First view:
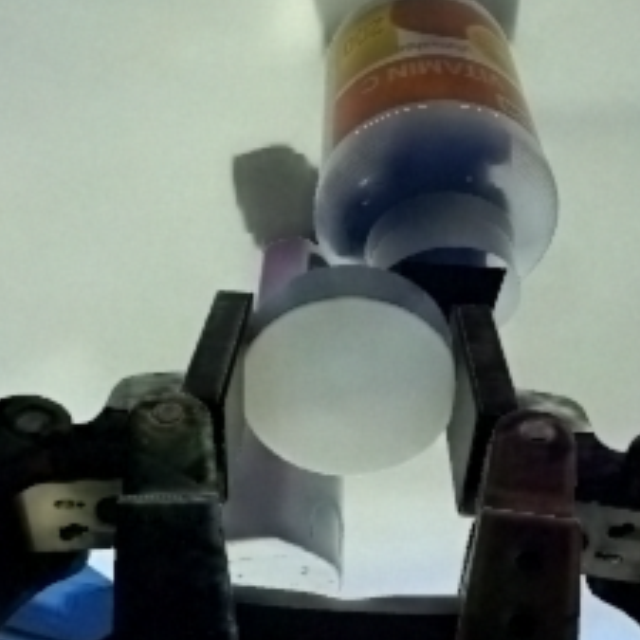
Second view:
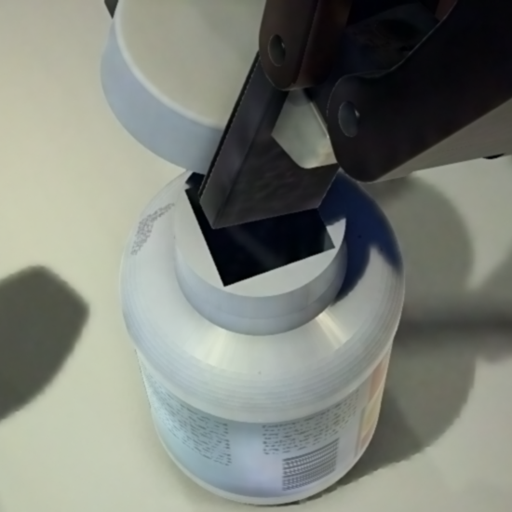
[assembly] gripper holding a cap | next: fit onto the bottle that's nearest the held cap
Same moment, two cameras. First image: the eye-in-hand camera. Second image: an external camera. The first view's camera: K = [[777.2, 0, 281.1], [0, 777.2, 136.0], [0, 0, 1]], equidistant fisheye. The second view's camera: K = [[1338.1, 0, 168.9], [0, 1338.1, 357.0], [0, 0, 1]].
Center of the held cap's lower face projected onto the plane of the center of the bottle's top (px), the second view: x=214, y=133
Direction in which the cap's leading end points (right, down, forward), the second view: [-0.25, 0.50, 0.83]
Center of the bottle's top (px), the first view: x=446, y=300
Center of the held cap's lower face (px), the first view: x=349, y=357
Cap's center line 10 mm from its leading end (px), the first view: x=348, y=386
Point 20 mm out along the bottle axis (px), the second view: x=256, y=161

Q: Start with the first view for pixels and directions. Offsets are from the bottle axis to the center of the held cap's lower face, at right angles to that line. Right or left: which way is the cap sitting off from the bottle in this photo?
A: left

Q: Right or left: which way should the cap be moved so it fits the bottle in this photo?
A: right
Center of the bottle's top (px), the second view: x=258, y=218
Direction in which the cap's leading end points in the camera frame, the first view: [0.09, -0.26, 0.96]
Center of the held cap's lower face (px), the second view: x=210, y=87
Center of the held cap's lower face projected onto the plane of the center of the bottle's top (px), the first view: x=350, y=299

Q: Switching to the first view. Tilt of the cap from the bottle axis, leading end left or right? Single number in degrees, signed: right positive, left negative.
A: -2

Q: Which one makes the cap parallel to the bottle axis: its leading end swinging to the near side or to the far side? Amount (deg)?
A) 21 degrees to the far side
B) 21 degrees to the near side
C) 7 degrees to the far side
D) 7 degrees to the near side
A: B

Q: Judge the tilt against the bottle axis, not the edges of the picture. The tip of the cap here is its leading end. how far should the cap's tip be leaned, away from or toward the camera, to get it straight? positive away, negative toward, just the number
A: -21°
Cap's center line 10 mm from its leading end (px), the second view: x=226, y=47

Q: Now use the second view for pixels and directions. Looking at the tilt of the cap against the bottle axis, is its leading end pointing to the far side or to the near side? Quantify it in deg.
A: Near side, 8 degrees

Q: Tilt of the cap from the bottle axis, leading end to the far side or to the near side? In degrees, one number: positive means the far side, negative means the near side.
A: -8
